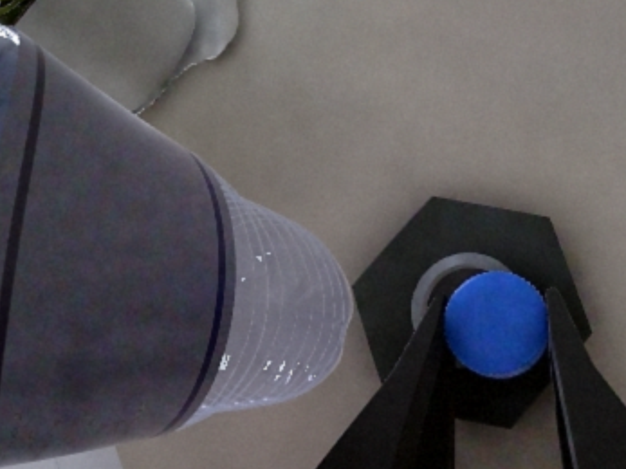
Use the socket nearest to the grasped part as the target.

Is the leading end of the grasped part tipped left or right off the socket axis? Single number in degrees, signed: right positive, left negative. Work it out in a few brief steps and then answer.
Leading end at (499, 328)
10 mm back along its center line: (496, 322)
If it were straight, that would be at (498, 327)
The difference has a component of 2.5 px left
At about 3.66 px/mm, that's 2.5 / 3.66 = 0.7 mm
Its back end leans asin(0.7 / 10) = 4° that way, so its leading end points right
Final answer: +4
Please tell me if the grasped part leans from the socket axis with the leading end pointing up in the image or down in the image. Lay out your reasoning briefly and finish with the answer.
Leading end at (499, 328)
10 mm back along its center line: (496, 322)
If it were straight, that would be at (498, 327)
The difference has a component of 4.6 px up in the image
At about 3.66 px/mm, that's 4.6 / 3.66 = 1.3 mm
Its back end leans asin(1.3 / 10) = 7° that way, so its leading end points down in the image
Final answer: Down
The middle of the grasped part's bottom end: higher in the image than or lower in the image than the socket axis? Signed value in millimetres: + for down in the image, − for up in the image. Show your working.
Leading end at (499, 328), socket at (467, 310)
Gap along the axis ≈ 10.5 mm
Pushed straight in, it lands at (500, 329)
Its miss has a component of 18.4 px down in the image
Scale that way ≈ 3.12 px/mm
Offset = 18.4 / 3.12 = 5.9 mm
Final answer: +5.9
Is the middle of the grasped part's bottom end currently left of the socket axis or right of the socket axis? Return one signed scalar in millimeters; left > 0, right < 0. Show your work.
Leading end at (499, 328), socket at (467, 310)
Gap along the axis ≈ 10.5 mm
Pushed straight in, it lands at (500, 329)
Its miss has a component of 32.7 px right
Scale that way ≈ 3.11 px/mm
Offset = 32.7 / 3.11 = 10.5 mm
Final answer: -10.5
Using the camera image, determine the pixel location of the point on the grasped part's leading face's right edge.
(549, 328)
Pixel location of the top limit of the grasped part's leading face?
(500, 279)
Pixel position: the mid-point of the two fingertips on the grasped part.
(497, 303)
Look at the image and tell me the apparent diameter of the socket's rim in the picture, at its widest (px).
94 px
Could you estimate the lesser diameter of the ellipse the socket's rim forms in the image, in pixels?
93 px
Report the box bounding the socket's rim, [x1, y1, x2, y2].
[421, 263, 514, 357]
